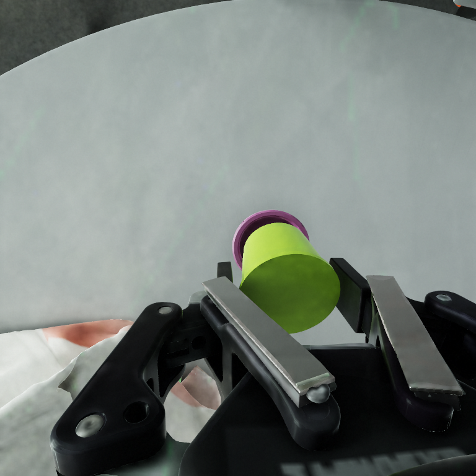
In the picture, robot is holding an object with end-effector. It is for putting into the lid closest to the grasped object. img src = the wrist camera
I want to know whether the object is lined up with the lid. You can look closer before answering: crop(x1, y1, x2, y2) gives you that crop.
crop(200, 180, 350, 330)
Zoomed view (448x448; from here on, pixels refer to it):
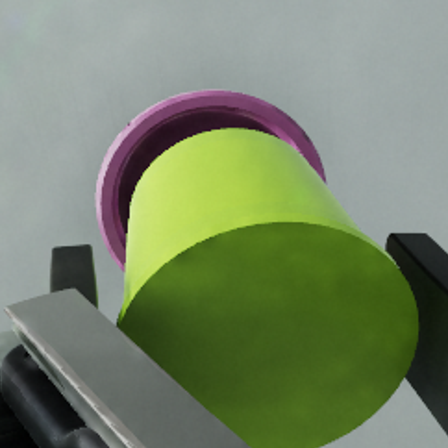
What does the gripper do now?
Swing the object's tail end 17° toward the top of the picture, pivoting on its leading end. Move the object 1.2 mm right and 1.6 mm toward the bottom of the picture. Then slide it straight in.
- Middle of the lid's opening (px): x=213, y=200
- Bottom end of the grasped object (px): x=223, y=208
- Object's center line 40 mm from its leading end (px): x=269, y=323
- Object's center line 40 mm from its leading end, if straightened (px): x=270, y=252
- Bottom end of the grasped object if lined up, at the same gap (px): x=229, y=216
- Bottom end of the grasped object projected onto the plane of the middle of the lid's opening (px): x=208, y=193
